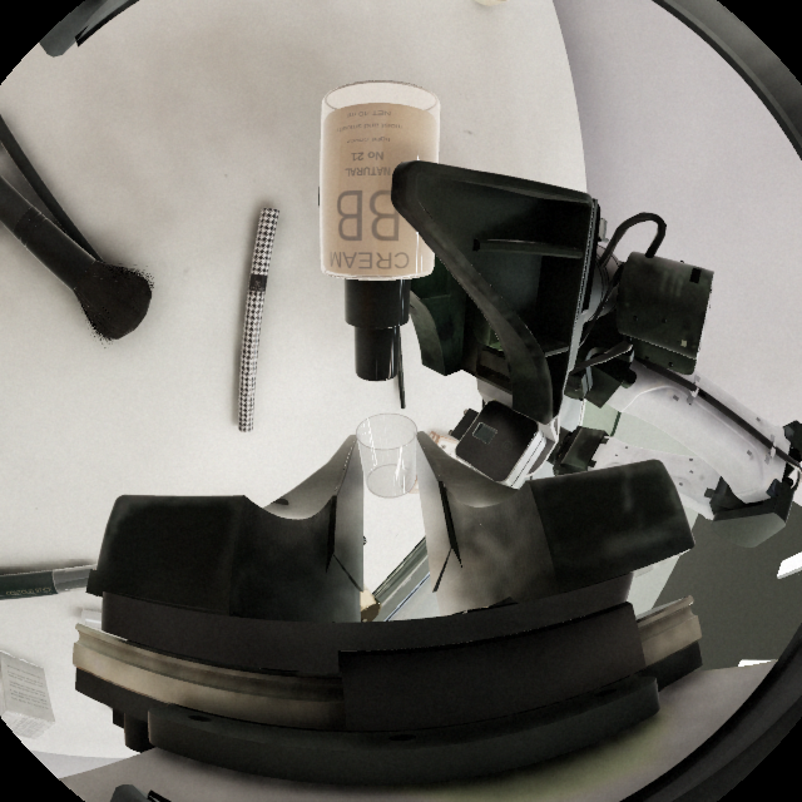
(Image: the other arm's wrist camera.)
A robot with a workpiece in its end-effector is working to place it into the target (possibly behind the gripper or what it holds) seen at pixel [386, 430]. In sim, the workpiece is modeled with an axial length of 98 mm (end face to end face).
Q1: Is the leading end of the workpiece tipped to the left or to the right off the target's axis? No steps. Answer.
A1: Left
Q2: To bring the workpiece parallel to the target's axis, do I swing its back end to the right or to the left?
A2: Left
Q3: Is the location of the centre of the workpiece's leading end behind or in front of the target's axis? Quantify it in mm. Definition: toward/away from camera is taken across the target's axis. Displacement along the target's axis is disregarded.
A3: Behind, 13.0 mm
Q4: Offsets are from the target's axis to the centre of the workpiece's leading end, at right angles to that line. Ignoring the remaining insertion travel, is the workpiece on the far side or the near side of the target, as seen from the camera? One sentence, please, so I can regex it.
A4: It is on the far side.
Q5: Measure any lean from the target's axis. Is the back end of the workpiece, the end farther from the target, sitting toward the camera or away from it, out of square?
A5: Away from it
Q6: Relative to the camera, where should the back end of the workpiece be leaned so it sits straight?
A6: Toward the camera
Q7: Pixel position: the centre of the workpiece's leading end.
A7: (376, 373)
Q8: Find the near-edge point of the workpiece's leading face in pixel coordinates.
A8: (377, 383)
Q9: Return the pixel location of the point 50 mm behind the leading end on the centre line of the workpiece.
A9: (377, 235)
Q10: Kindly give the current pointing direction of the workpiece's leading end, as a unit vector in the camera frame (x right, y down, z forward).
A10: [-0.03, 0.87, 0.49]
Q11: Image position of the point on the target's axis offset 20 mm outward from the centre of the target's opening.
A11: (382, 381)
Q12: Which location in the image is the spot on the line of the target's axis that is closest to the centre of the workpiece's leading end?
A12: (383, 390)
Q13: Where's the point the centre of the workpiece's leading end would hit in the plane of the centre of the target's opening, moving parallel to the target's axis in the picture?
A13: (380, 411)
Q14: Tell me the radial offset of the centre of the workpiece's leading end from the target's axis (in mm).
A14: 13.1 mm
